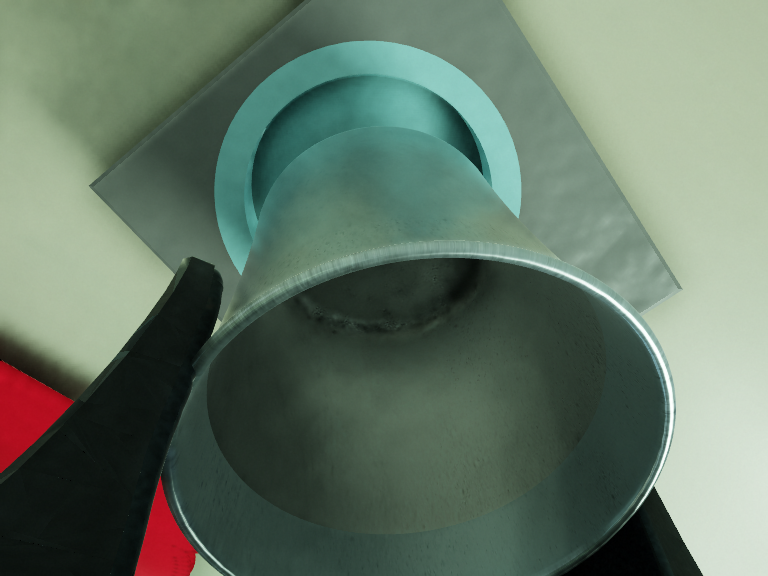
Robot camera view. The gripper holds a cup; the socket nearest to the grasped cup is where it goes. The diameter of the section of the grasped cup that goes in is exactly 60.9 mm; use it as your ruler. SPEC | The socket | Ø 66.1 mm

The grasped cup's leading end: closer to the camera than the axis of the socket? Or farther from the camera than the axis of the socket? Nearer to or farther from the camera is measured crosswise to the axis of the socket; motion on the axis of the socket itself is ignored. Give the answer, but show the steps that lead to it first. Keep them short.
Leading end at (378, 237), socket at (369, 204)
Gap along the axis ≈ 11.8 mm
Pushed straight in, it lands at (376, 223)
Its miss has a component of 20.2 px farther from the camera
Scale that way ≈ 3.59 px/mm
Offset = 20.2 / 3.59 = 5.6 mm
Answer: farther

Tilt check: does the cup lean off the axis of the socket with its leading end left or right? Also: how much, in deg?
left, 2°

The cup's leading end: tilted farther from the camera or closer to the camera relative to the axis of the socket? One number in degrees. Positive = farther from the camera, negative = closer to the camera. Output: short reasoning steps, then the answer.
If it were straight, the cup would be seen about 19° from end-on
It's seen about 27° from end-on
Its rear end leans 27 - 19 = 8° farther from the camera, so its leading end points closer to the camera
Answer: -8

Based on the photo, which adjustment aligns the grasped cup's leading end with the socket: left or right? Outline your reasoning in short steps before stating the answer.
Leading end at (378, 237), socket at (369, 204)
Gap along the axis ≈ 11.8 mm
Pushed straight in, it lands at (376, 223)
Its miss has a component of 5.2 px right
Scale that way ≈ 3.72 px/mm
Offset = 5.2 / 3.72 = 1.4 mm
Answer: left

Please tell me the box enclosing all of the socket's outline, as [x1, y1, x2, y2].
[244, 74, 492, 315]

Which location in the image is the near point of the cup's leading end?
(368, 127)

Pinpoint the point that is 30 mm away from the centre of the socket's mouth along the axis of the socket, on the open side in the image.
(372, 240)

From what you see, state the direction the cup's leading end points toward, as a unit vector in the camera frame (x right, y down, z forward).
[-0.10, -0.52, 0.85]

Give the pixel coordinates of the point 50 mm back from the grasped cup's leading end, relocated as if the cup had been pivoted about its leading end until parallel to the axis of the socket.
(388, 324)

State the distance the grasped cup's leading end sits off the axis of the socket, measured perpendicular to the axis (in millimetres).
5.8 mm
